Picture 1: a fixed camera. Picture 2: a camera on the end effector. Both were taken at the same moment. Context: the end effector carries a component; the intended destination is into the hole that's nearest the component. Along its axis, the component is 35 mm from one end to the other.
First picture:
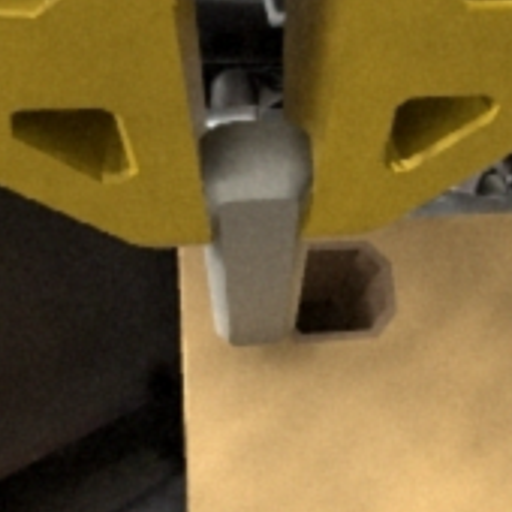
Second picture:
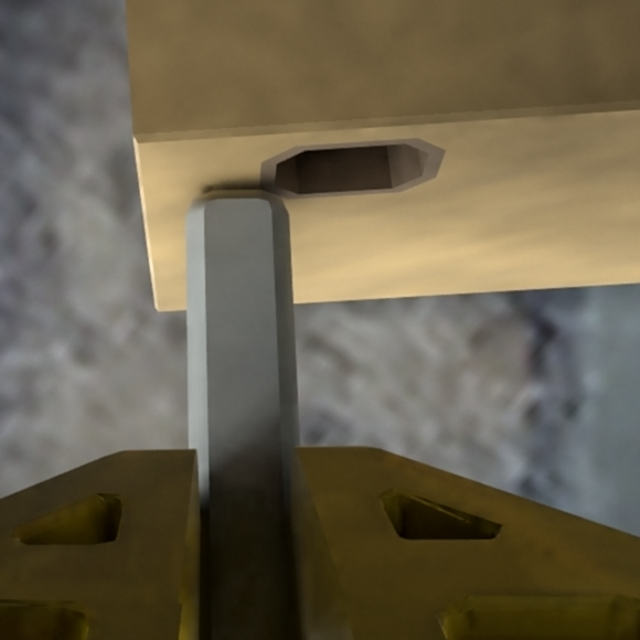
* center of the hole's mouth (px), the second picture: [350, 170]
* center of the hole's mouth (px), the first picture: [332, 290]

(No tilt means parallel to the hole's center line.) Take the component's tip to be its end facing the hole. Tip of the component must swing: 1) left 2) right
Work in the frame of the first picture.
1

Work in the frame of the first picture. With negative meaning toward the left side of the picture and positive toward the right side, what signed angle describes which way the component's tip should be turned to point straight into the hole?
-3°
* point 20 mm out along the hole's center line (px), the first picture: [371, 223]
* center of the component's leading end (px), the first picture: [254, 321]
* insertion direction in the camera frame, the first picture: [-0.16, 0.35, 0.92]
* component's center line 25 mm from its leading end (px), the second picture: [247, 557]

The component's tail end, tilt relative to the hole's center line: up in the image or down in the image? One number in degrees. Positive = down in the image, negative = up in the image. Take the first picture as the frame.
-3

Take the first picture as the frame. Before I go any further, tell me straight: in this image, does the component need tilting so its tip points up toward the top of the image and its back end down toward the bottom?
Yes
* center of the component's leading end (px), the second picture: [236, 197]
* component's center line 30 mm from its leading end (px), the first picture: [255, 186]
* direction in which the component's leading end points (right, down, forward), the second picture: [0.02, -0.88, 0.47]
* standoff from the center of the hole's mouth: 0.5 mm
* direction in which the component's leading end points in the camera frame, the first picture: [-0.10, 0.41, 0.91]
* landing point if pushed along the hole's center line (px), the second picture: [235, 191]
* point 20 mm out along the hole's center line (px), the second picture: [385, 460]

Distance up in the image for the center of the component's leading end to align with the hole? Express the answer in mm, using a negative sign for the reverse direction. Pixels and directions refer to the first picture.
3.5
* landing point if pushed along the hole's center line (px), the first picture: [254, 322]
